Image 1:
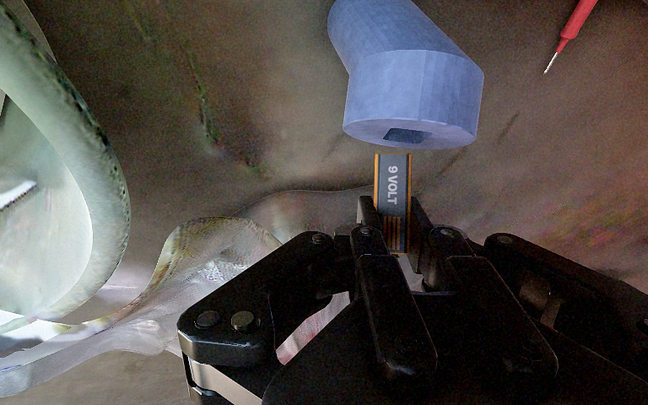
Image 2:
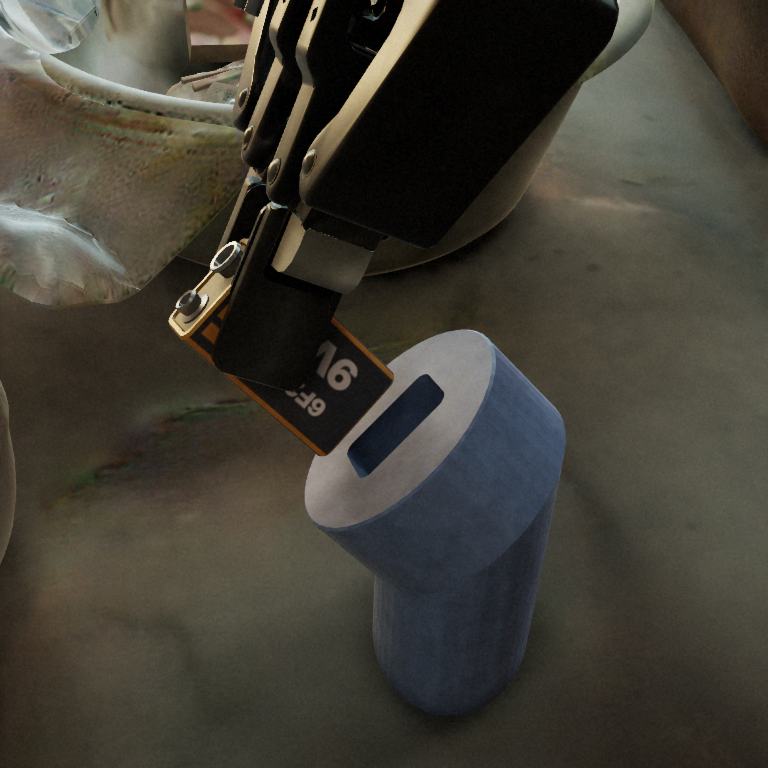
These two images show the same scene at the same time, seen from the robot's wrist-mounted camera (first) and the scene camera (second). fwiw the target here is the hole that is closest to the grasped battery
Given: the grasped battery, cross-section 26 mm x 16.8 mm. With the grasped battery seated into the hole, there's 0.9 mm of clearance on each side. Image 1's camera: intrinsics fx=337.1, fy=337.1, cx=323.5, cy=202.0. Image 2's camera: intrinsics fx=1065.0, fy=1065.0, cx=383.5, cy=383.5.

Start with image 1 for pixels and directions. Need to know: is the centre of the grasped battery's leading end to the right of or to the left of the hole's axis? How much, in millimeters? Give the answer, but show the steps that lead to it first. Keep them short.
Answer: Leading end at x=392, y=156, hole at x=406, y=136
Gap along the axis ≈ 9.4 mm
Pushed straight in, it lands at x=394, y=137
Its miss has a component of 11.3 px to the left
Scale that way ≈ 2.15 px/mm
Offset = 11.3 / 2.15 = 5.3 mm
So: Left, 5.3 mm
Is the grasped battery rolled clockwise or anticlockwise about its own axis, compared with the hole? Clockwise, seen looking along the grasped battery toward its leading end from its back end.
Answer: Anticlockwise
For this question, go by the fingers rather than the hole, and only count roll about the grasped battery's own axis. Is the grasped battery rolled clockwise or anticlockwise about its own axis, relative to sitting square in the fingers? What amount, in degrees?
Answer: Anticlockwise, 8°
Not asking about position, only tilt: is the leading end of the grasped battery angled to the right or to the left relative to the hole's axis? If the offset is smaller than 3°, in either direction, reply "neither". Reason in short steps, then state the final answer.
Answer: Leading end at x=392, y=156
30 mm back along its center line: x=390, y=219
If it were straight, that would be at x=383, y=218
The difference has a component of 6.6 px to the right
At about 2.12 px/mm, that's 6.6 / 2.12 = 3.1 mm
Its back end leans asin(3.1 / 30) = 6° that way, so its leading end points to the left
So: Left
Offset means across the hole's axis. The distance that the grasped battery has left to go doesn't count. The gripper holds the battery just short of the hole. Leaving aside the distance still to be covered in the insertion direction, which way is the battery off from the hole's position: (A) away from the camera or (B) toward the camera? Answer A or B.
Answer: A
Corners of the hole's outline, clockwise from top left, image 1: x=391, y=127, x=434, y=132, x=418, y=144, x=382, y=139
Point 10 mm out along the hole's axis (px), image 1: x=403, y=157
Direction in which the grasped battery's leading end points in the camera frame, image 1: [0.03, -1.00, 0.01]
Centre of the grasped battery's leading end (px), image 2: x=348, y=407
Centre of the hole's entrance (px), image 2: x=394, y=424
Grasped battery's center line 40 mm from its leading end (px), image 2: x=229, y=300
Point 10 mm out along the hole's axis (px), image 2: x=365, y=398
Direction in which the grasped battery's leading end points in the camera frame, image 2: [0.63, 0.60, 0.50]
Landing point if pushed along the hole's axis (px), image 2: x=375, y=432
